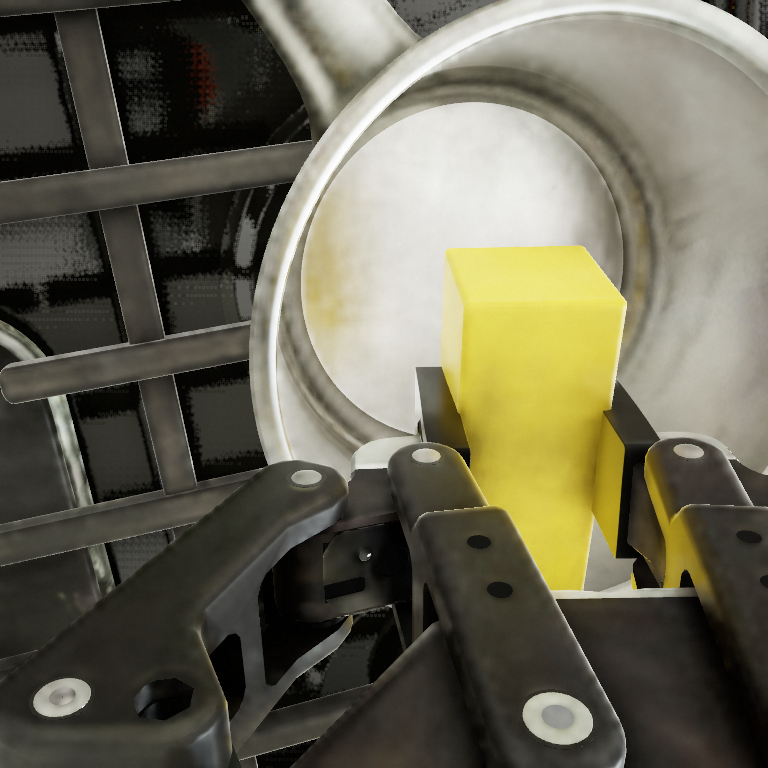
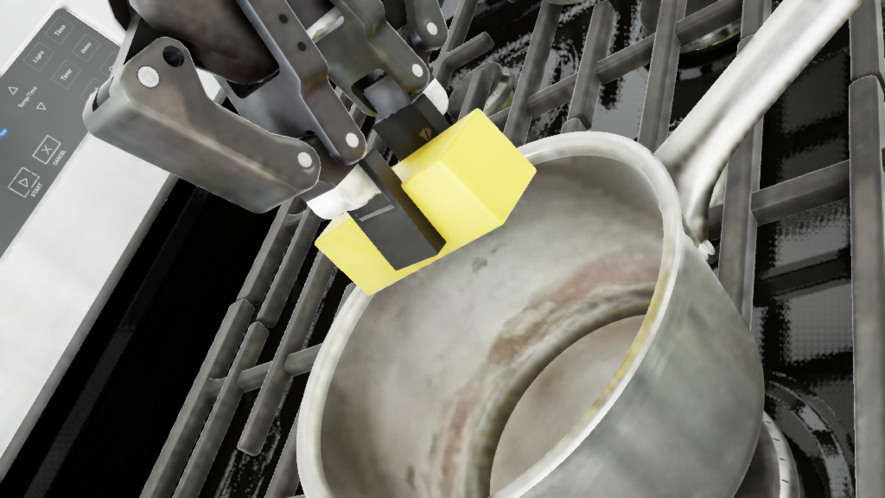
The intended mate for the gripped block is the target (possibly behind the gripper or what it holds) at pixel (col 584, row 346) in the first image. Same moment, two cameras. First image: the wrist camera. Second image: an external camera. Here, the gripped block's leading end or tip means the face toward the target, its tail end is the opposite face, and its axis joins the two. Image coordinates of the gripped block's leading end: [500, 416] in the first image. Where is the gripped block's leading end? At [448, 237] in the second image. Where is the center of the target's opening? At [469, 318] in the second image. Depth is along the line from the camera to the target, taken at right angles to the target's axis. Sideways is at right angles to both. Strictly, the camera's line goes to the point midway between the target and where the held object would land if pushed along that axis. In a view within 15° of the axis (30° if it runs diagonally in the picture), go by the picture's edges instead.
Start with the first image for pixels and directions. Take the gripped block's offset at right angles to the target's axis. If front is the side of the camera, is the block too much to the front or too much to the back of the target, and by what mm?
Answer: Too much to the front, 13.9 mm.
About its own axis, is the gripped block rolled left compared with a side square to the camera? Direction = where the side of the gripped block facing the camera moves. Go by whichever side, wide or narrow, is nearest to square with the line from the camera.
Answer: No
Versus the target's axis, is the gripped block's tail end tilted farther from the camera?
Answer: No
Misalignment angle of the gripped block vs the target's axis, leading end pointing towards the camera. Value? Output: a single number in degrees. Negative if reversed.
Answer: -3
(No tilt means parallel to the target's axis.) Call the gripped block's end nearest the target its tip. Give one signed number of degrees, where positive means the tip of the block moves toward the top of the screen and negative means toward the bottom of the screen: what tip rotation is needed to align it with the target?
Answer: -14
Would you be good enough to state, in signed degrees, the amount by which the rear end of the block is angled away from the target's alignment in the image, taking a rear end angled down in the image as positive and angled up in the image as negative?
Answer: +14°
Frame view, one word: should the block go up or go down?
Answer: up
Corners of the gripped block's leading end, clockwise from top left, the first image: [443, 245], [584, 243], [546, 554], [431, 558]
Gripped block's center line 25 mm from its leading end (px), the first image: [524, 485]
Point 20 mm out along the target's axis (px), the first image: [629, 375]
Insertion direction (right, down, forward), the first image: [-0.25, -0.33, 0.91]
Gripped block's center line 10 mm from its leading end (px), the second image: [427, 217]
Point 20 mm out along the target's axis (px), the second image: [427, 283]
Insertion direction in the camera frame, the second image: [0.67, 0.58, 0.47]
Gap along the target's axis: 13.1 mm
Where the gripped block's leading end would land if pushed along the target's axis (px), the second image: [473, 260]
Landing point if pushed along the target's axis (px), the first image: [478, 395]
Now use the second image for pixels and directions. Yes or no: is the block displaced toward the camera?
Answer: No
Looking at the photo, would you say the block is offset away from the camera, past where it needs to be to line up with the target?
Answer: Yes
